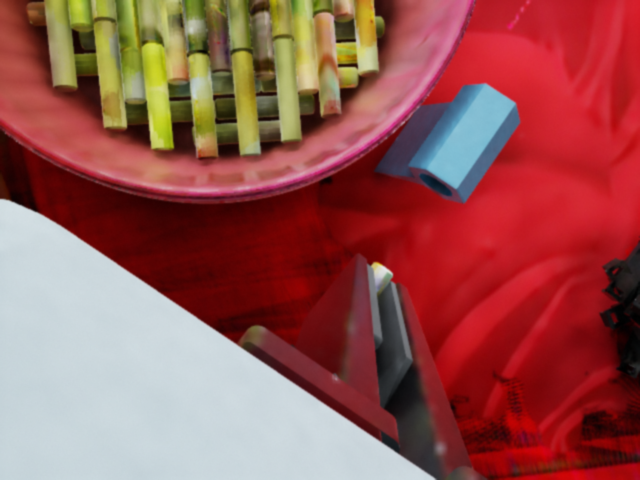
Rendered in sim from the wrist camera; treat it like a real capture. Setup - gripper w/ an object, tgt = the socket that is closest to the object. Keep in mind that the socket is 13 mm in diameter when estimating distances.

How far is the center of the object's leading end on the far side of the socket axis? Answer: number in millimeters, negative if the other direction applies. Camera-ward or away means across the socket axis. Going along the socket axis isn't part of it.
-2.7
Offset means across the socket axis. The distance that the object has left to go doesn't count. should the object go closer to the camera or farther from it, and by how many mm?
farther from the camera, 2.7 mm
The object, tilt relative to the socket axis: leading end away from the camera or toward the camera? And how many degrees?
1° toward
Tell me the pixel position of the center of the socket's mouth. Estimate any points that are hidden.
(435, 184)
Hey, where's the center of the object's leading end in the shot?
(384, 267)
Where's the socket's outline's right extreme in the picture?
(452, 195)
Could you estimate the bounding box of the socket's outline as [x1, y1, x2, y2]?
[419, 173, 452, 196]
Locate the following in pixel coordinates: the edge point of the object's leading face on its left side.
(374, 260)
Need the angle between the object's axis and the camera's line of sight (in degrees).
87
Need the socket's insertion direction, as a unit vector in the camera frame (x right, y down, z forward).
[0.57, -0.82, 0.04]
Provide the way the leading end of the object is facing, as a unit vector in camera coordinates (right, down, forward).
[0.58, -0.81, 0.02]
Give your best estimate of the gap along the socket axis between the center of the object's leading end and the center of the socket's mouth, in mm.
32.2
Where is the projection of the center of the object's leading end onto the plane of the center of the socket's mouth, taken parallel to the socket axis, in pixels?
(441, 185)
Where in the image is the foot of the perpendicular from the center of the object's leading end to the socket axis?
(380, 265)
